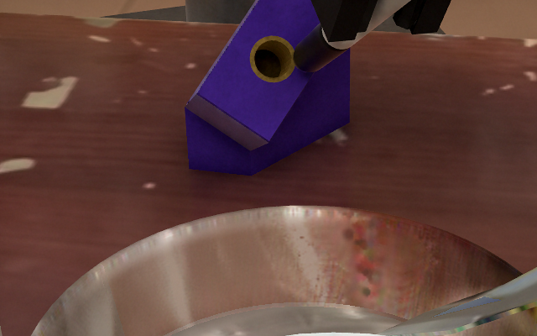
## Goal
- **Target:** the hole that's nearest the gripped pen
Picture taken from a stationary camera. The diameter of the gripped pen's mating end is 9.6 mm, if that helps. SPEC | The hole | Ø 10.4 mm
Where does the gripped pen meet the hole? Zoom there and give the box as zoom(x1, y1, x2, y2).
zoom(190, 0, 380, 190)
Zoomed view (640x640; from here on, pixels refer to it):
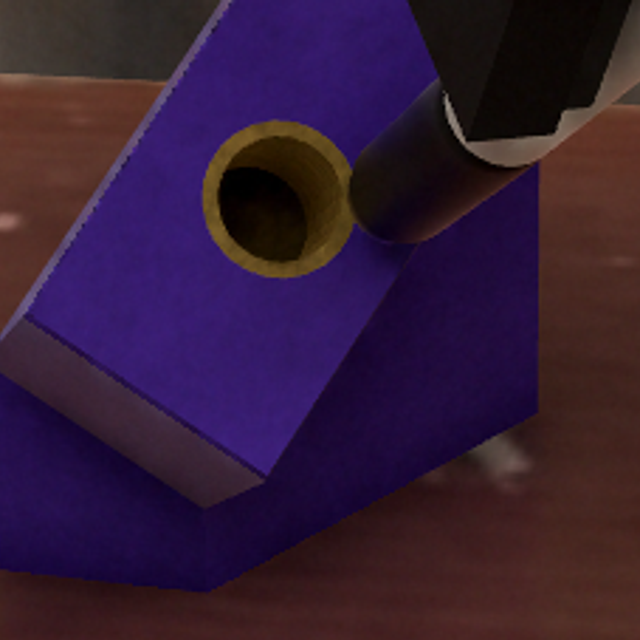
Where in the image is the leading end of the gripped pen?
(388, 201)
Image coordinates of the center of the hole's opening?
(280, 199)
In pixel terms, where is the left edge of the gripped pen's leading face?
(341, 199)
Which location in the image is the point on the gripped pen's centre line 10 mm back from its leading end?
(426, 170)
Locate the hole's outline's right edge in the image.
(342, 200)
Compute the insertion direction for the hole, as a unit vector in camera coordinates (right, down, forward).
[-0.16, 0.05, 0.99]
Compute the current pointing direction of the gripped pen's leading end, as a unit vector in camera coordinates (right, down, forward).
[-0.28, 0.17, 0.95]
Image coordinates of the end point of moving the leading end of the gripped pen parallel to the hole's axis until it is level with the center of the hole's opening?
(384, 204)
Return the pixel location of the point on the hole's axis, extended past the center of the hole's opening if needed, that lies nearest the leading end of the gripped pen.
(283, 196)
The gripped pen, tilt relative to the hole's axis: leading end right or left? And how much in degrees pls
7.2 degrees left
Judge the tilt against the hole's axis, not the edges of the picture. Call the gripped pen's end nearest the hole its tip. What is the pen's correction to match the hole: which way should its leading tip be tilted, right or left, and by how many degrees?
Right, 7.2 degrees
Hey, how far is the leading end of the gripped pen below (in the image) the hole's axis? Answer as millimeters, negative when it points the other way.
0.2
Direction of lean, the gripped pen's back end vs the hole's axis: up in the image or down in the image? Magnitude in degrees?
7.0 degrees up
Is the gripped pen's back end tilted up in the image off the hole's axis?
Yes
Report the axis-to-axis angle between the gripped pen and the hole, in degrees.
10.1
